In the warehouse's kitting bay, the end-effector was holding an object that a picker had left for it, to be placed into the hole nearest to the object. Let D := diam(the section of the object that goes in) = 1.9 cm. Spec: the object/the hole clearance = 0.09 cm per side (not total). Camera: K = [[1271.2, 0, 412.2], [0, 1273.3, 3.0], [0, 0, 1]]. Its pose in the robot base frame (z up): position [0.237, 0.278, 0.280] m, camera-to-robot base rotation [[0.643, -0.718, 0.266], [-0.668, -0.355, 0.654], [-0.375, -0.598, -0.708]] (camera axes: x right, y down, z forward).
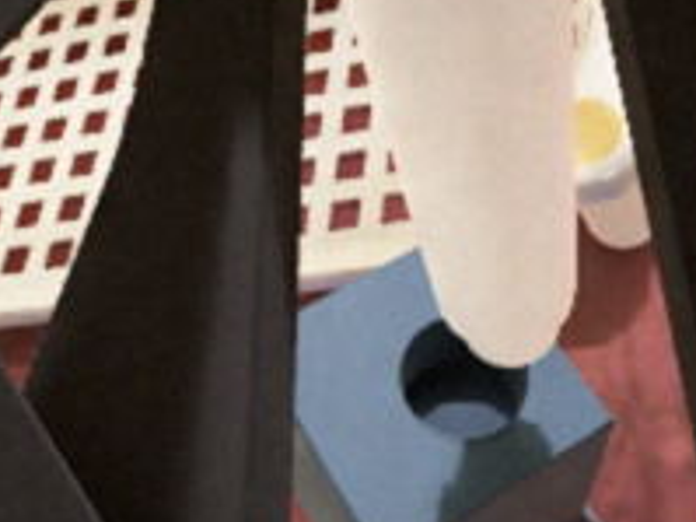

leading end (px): (509, 316)
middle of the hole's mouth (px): (464, 375)
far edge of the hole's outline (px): (473, 316)
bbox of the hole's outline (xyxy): [399, 315, 529, 438]
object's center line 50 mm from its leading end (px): (488, 174)
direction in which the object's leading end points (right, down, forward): [0.11, 0.52, 0.84]
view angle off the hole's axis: 25°
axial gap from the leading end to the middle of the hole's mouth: 24.3 mm
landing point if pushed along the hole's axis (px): (497, 387)
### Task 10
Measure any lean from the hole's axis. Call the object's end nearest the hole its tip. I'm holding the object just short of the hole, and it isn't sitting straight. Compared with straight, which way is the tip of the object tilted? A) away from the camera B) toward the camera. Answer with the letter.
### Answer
A
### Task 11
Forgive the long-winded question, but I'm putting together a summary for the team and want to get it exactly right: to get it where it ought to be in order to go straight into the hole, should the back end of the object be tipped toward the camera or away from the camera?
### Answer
Away
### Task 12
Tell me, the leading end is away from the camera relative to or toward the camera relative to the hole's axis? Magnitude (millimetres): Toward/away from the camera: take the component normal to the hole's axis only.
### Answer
toward, 1.1 mm
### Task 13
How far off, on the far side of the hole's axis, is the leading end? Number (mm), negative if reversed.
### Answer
-1.1
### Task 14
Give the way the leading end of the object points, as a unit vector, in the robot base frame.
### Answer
[-0.08, 0.29, -0.95]
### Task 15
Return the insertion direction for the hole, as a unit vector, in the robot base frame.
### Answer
[-0.29, 0.28, -0.92]
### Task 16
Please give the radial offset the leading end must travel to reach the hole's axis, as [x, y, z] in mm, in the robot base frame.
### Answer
[-1.9, 4.9, 2.1]
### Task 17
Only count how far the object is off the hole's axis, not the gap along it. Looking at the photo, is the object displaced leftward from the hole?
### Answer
No
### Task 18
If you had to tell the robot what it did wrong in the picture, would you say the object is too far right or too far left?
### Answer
I'd say it's too far right.
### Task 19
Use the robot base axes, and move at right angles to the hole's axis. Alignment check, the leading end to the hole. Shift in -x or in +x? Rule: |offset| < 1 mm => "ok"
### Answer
-x
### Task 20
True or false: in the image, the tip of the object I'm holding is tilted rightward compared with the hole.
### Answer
True
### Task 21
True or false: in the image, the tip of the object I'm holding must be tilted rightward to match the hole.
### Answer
False
